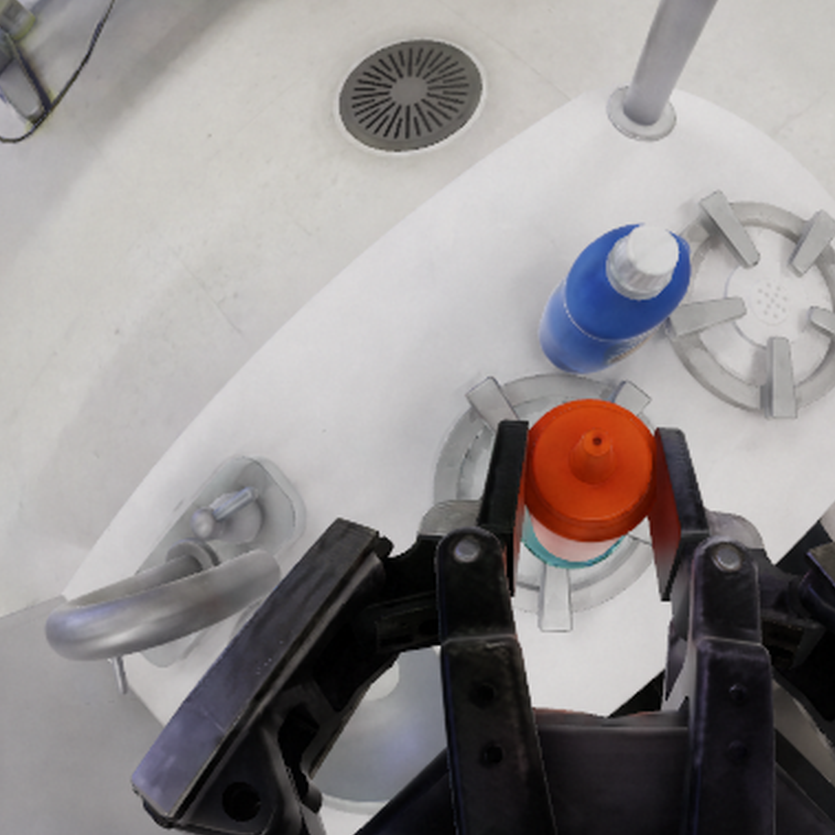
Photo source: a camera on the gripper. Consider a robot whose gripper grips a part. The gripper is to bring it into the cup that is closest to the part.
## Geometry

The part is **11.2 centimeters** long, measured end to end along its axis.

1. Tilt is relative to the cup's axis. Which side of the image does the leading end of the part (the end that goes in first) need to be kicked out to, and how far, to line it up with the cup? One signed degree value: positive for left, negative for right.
5°
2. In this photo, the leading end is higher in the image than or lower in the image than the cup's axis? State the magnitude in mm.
Lower, 0.2 mm
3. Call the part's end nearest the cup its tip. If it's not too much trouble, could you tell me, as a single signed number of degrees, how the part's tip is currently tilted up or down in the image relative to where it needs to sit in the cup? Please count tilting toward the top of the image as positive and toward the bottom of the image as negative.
-15°
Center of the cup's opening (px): [573, 511]
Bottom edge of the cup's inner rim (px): [573, 567]
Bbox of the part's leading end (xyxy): [531, 472, 621, 561]
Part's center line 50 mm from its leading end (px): [583, 494]
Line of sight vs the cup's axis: 10 degrees
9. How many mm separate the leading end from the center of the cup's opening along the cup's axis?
Hard to tell when looking along the axis: about 6 to 30 mm. A look from the side would help.
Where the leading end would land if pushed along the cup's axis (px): [572, 512]
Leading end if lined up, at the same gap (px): [577, 515]
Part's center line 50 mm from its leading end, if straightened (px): [598, 537]
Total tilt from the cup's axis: 16 degrees
